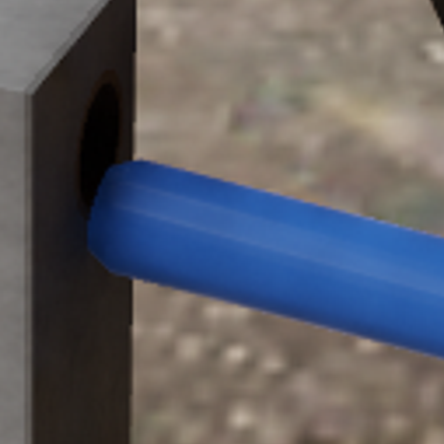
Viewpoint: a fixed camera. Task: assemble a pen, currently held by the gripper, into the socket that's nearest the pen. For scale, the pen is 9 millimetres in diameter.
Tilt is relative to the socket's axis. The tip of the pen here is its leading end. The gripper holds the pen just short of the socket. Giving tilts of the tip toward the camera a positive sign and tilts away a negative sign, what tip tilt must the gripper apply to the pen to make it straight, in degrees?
-3°

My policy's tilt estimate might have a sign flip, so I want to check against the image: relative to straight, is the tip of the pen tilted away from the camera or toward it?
The tip is tilted toward the camera.

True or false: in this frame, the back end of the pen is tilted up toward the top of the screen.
False

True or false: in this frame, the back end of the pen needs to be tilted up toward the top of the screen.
True

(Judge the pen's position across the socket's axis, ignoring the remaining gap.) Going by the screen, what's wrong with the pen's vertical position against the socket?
It's low
